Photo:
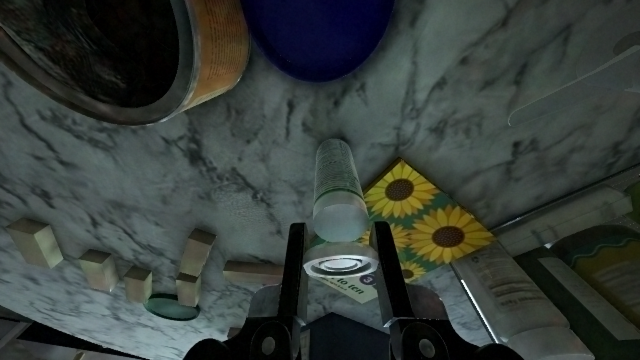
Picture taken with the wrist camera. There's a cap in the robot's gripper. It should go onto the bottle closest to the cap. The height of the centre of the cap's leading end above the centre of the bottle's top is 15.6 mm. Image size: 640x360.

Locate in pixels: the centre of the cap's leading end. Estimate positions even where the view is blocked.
(339, 254)
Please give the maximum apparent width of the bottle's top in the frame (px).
57 px
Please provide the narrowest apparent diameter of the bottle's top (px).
40 px
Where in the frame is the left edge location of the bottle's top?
(312, 226)
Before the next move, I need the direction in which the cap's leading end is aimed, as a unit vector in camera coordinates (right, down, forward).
[-0.02, -0.77, 0.64]
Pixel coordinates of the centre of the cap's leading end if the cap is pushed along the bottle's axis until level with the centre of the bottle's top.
(337, 228)
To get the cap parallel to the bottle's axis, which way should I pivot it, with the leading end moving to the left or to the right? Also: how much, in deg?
0 degrees
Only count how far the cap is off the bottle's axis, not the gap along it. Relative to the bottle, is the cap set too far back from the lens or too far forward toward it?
Too far back from the lens, 2 mm.
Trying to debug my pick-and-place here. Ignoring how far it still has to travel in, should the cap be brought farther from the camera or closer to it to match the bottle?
Closer
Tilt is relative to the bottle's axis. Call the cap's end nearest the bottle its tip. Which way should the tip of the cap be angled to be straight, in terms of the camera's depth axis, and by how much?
Away from the camera, 16°
